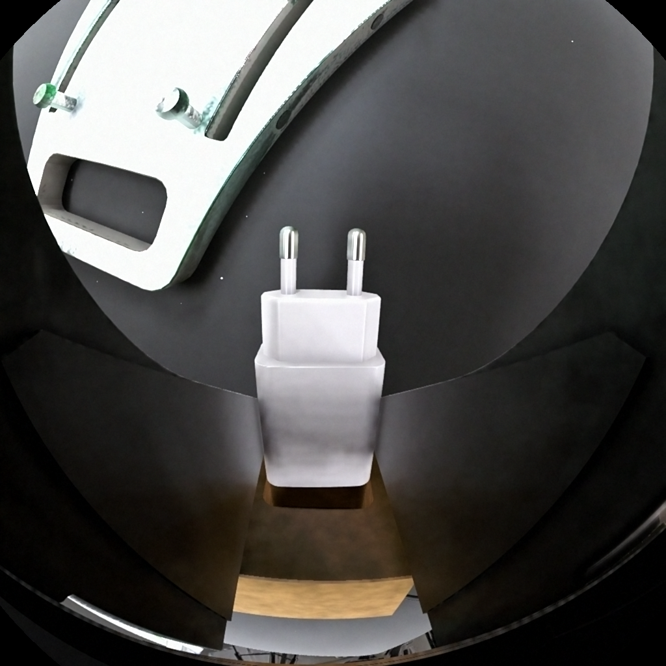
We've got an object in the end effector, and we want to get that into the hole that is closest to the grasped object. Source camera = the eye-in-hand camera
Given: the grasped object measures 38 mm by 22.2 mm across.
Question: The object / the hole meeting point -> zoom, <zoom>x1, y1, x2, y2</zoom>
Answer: <zoom>60, 160, 460, 560</zoom>
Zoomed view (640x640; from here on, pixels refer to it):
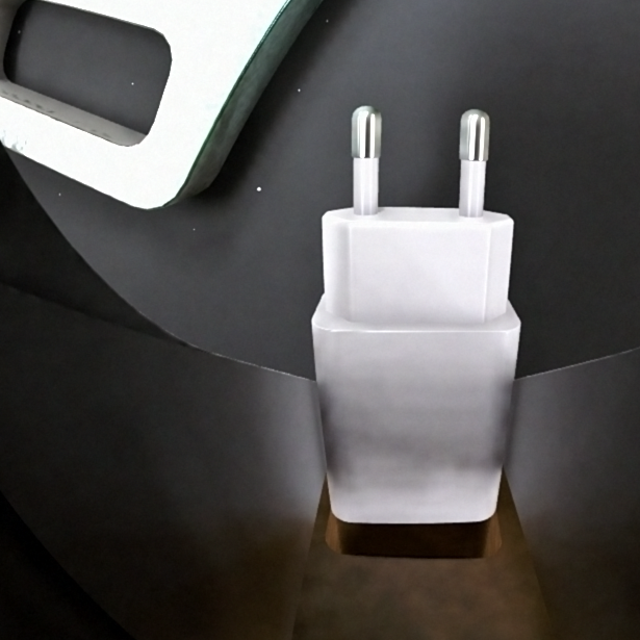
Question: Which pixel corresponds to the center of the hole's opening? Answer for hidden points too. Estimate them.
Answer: (413, 519)
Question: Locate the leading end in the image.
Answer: (413, 490)
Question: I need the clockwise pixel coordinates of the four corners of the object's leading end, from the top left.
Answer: (338, 459), (485, 459), (499, 520), (328, 521)
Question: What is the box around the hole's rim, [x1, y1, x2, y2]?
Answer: [321, 480, 504, 557]
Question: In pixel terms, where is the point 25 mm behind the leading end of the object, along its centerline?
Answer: (414, 405)
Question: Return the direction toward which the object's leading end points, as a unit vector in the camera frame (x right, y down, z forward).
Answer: [-0.04, 0.95, 0.31]
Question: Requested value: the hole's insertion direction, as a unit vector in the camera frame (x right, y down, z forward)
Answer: [-0.05, 0.94, 0.33]
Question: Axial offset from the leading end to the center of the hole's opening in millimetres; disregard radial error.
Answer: 3.5 mm
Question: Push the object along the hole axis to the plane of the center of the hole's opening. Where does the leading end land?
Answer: (412, 500)
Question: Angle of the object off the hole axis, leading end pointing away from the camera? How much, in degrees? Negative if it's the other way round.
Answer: -1
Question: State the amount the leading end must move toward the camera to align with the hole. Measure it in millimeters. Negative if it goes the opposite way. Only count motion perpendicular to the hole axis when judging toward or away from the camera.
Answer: 6.4
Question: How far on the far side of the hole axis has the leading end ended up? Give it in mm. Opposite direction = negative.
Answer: 6.4
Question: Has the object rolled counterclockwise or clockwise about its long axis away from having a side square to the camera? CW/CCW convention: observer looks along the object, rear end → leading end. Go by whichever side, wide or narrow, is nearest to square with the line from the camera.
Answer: Counterclockwise
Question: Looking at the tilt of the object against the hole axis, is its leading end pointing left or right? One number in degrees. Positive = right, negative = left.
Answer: 1
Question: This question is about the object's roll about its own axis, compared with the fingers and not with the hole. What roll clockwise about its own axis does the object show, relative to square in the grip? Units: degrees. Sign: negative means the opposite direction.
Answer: 0
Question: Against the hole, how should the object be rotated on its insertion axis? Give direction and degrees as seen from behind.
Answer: Clockwise 2°
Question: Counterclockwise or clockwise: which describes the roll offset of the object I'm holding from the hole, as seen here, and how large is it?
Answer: Counterclockwise, 2°.
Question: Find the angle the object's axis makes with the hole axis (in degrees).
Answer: 1
